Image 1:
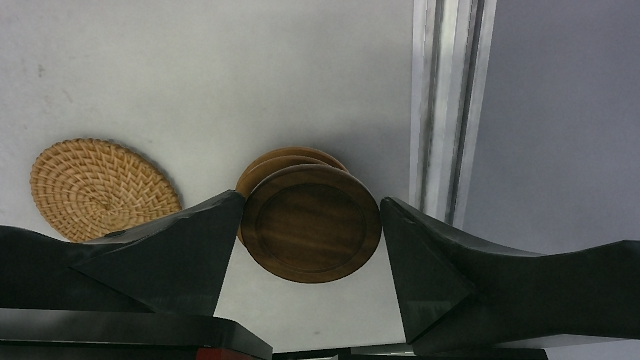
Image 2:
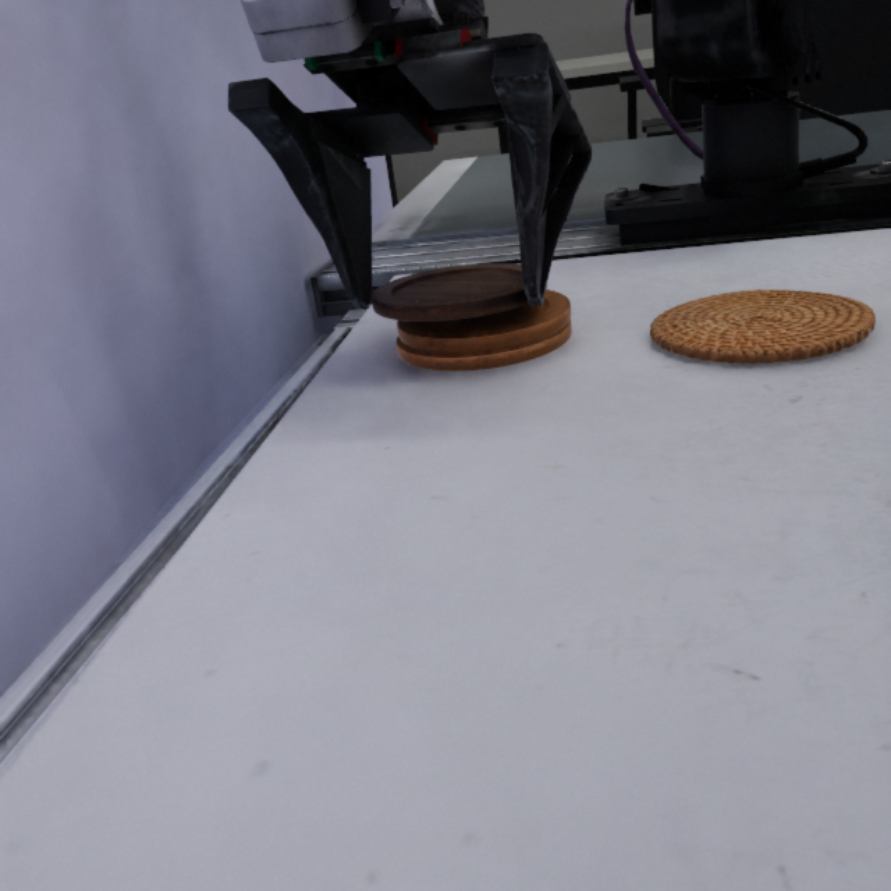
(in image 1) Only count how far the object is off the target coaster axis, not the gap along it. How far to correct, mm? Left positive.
11.0 mm
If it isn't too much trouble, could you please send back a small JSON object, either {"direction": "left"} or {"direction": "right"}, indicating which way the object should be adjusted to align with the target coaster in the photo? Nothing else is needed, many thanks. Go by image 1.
{"direction": "left"}
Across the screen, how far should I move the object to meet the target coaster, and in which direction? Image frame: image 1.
11.0 mm to the left
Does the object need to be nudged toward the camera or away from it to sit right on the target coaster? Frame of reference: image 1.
Away from it
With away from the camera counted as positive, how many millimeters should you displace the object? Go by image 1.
1.8 mm
